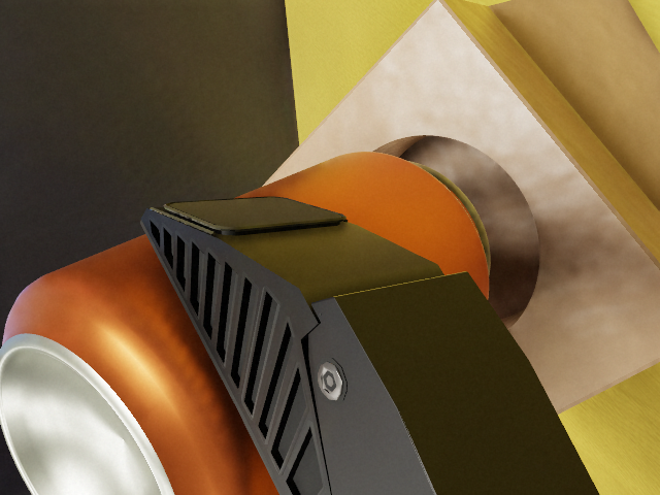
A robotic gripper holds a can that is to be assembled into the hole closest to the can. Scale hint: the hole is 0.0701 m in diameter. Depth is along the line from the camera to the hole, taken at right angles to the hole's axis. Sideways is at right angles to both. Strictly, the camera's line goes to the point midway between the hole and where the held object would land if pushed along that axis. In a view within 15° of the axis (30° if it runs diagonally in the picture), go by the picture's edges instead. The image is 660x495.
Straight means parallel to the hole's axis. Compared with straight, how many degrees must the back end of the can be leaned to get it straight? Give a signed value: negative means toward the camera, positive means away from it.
-7°
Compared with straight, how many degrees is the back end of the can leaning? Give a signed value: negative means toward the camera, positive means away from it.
+7°
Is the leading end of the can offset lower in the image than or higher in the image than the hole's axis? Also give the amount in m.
Higher, 0.003 m
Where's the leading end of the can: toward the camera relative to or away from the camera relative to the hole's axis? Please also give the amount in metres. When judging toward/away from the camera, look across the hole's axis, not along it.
Away, 0.001 m
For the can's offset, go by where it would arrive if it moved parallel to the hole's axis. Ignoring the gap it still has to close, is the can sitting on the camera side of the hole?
No
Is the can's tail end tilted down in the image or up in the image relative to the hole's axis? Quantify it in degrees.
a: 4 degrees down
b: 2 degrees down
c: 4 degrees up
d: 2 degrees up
a
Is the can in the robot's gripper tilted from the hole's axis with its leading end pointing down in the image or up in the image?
Up
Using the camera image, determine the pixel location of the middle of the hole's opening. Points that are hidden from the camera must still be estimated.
[426, 248]
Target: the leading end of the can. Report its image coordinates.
[406, 247]
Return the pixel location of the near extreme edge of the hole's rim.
[524, 197]
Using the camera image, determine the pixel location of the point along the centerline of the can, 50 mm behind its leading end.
[306, 315]
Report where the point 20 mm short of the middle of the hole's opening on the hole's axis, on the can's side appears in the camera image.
[398, 263]
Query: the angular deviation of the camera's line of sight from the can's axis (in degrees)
36 degrees
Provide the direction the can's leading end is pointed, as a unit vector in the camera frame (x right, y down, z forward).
[0.57, -0.33, 0.75]
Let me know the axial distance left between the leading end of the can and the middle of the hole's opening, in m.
0.010 m
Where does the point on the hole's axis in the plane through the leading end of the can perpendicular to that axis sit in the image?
[413, 255]
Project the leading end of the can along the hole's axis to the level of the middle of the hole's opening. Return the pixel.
[419, 240]
